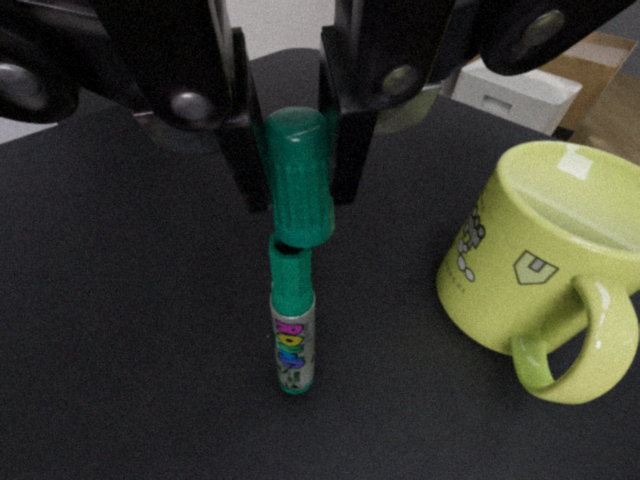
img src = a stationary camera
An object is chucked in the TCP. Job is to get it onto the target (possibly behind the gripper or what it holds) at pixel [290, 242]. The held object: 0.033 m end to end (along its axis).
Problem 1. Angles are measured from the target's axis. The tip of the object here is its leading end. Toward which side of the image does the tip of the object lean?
Right
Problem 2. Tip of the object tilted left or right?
Right
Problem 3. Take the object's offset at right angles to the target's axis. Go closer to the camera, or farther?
Closer.
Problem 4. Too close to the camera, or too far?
Too far.
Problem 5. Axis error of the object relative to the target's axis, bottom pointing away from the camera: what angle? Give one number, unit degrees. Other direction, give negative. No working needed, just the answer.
-4
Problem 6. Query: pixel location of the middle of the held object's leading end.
(305, 226)
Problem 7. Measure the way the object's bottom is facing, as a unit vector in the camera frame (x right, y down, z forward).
[0.03, 0.70, 0.71]
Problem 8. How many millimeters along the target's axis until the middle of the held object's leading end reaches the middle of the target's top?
3.3 mm
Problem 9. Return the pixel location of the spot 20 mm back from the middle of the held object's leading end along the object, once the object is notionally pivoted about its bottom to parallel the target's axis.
(305, 170)
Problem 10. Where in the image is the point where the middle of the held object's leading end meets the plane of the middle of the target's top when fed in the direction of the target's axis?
(305, 234)
